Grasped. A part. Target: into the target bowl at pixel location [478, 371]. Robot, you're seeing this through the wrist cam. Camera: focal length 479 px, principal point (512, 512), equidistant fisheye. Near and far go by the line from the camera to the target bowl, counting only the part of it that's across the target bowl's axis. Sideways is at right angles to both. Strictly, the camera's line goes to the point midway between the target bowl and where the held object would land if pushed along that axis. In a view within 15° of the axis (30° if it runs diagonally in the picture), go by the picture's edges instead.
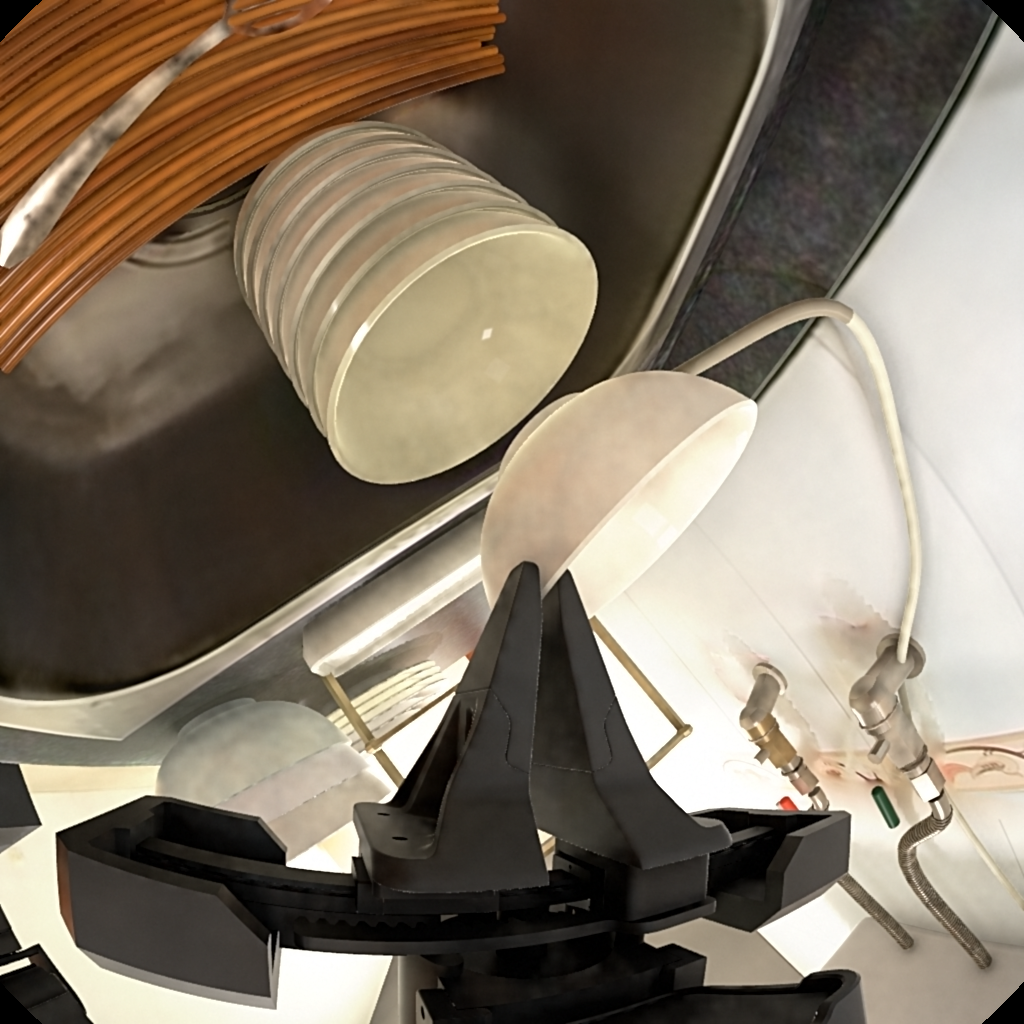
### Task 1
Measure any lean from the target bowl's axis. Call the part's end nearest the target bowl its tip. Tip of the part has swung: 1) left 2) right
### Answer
1
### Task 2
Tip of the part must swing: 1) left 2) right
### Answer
2
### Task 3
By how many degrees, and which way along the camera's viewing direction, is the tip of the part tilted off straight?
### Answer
6° away from the camera
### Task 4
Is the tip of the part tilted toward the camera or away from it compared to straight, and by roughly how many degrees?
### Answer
Away from the camera, 6°
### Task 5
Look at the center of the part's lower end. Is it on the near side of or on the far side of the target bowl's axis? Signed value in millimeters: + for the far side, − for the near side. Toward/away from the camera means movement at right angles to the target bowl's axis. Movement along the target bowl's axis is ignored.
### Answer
24
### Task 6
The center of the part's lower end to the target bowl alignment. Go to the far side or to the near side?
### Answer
near side
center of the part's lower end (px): (549, 446)
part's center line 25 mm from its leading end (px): (596, 490)
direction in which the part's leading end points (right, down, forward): [-0.63, -0.67, 0.39]
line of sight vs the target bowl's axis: 58°
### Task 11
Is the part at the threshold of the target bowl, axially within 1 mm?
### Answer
no
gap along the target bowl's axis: 31 mm
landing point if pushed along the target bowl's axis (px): (500, 393)
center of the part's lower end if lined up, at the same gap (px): (532, 429)
